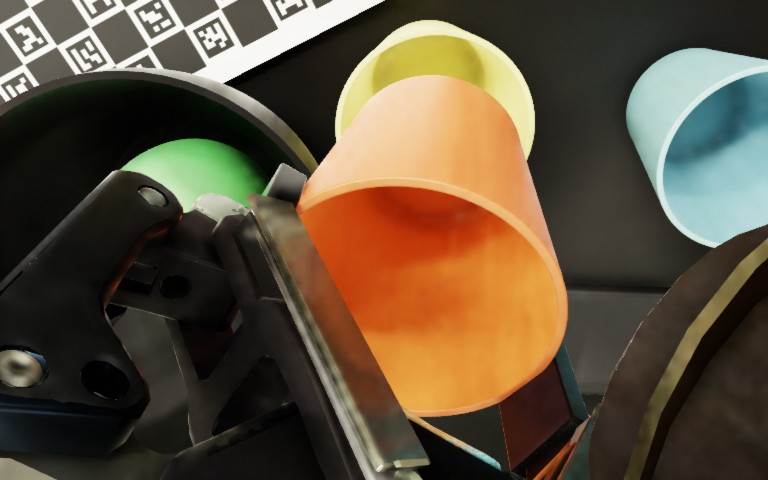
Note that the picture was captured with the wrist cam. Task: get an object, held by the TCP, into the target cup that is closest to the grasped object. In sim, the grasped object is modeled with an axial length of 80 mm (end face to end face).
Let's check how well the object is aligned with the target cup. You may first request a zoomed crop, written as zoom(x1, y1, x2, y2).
zoom(190, 0, 620, 430)
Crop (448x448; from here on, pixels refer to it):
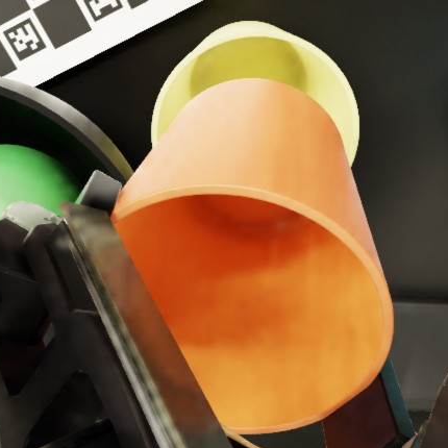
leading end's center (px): [254, 160]
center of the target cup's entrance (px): [255, 136]
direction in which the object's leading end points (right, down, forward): [0.14, -0.59, 0.80]
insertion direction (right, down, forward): [0.02, -0.45, 0.89]
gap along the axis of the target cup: 39 mm
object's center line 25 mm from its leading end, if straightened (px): [258, 189]
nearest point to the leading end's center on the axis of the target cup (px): [260, 173]
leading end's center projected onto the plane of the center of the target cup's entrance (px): [249, 124]
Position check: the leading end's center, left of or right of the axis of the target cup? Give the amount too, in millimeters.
1 mm left
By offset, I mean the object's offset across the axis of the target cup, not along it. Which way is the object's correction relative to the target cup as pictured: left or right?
Right
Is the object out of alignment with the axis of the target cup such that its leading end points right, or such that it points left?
right
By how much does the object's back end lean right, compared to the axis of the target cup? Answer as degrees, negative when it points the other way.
-9
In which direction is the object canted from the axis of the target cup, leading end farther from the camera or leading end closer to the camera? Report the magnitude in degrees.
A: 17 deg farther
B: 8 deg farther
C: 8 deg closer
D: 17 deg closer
C
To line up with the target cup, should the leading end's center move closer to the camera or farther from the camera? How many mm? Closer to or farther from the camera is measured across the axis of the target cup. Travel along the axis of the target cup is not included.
5 mm farther
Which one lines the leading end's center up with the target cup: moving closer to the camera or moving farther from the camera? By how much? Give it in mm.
5 mm farther
